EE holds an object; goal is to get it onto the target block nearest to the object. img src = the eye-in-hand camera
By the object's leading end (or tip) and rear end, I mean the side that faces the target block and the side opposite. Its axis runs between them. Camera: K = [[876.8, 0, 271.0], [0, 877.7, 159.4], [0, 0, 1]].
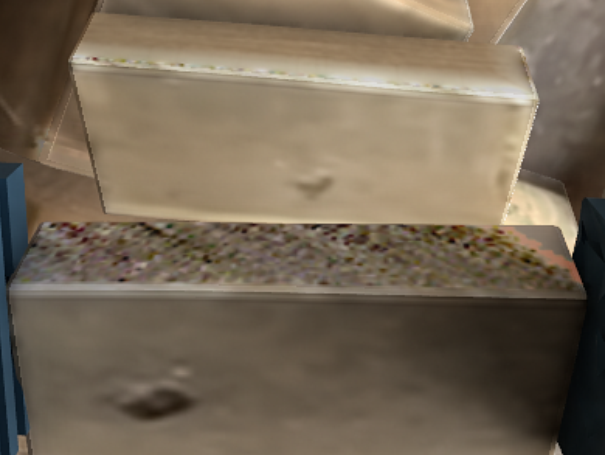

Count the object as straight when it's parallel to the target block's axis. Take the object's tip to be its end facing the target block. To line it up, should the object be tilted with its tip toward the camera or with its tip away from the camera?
Tilt it 6° with its tip toward the camera.
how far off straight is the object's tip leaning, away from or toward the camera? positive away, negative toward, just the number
+6°
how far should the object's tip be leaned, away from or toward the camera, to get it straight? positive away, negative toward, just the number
-6°
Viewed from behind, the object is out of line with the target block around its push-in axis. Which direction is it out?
Counterclockwise
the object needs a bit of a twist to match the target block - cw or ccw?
cw
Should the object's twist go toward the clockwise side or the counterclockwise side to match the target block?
clockwise
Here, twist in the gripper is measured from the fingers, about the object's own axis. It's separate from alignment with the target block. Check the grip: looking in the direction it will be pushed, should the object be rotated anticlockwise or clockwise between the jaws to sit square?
It should be rotated clockwise between the jaws.
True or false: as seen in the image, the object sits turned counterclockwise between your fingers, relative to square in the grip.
True
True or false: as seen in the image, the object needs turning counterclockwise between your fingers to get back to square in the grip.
False
